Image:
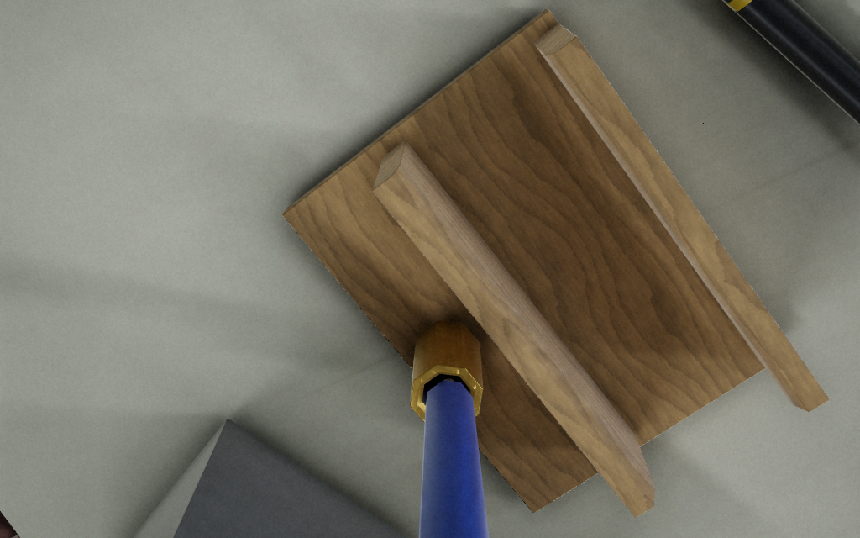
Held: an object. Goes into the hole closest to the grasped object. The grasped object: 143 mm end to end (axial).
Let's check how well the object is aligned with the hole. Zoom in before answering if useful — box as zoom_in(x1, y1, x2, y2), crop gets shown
zoom_in(390, 320, 560, 490)
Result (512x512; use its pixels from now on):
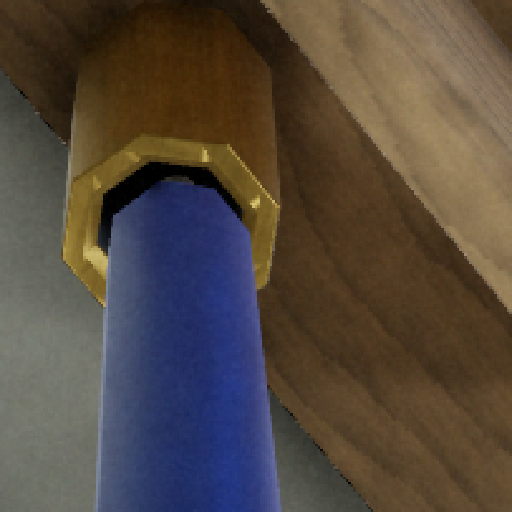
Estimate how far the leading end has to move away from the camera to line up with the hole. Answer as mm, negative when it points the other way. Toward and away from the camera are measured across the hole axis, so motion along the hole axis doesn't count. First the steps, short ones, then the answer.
Leading end at [176, 192], hole at [170, 233]
Gap along the axis ≈ 4.1 mm
Pushed straight in, it lands at [176, 168]
Its miss has a component of 64.8 px nearer to the camera
Scale that way ≈ 11.27 px/mm
Offset = 64.8 / 11.27 = 5.7 mm
So: +5.7
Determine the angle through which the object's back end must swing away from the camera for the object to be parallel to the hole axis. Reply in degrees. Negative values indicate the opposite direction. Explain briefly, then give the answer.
If it were straight, the object would be seen about 27° from end-on
It's seen about 17° from end-on
Its back end leans 27 - 17 = 10° nearer to the camera, so its leading end points further from the camera
So: +10
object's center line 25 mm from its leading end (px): [179, 295]
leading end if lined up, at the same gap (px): [170, 257]
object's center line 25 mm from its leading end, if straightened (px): [177, 354]
